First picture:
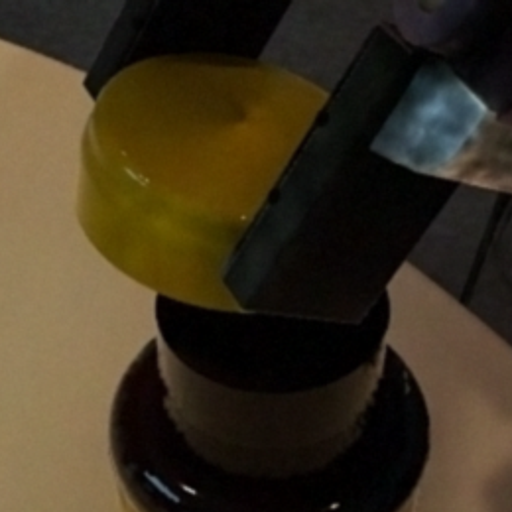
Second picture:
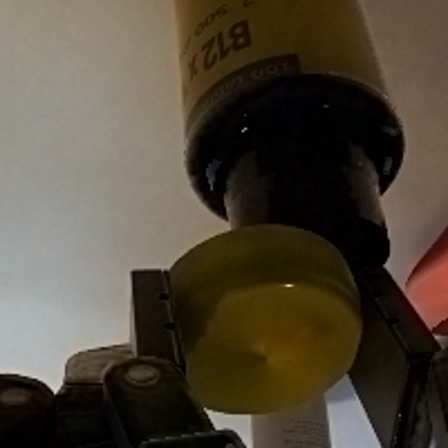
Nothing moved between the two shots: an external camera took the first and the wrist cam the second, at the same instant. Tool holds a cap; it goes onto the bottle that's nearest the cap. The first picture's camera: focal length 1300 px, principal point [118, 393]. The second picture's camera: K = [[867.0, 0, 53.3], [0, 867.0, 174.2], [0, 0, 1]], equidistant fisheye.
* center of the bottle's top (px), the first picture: [271, 303]
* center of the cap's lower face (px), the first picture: [213, 214]
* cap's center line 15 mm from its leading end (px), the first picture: [239, 126]
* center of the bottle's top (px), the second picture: [312, 260]
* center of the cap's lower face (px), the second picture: [254, 301]
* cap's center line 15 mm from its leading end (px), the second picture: [266, 357]
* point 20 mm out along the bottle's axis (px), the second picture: [324, 347]
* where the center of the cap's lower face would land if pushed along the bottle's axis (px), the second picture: [251, 267]
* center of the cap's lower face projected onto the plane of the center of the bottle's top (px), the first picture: [214, 255]
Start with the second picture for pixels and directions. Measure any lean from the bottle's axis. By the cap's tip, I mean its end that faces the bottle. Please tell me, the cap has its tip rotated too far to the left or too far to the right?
Too far to the left.
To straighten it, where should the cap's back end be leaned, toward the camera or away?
It should be leaned away from the camera.
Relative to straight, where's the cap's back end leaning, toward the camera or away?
It's leaning toward the camera.
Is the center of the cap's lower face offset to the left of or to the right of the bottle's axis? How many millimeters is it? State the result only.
left, 12.7 mm
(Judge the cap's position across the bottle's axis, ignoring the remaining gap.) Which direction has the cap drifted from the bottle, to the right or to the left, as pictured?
It has drifted to the left.
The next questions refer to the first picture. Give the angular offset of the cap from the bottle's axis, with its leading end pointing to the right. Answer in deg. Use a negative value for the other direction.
-14
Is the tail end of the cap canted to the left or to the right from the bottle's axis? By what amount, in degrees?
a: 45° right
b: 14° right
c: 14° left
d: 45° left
b
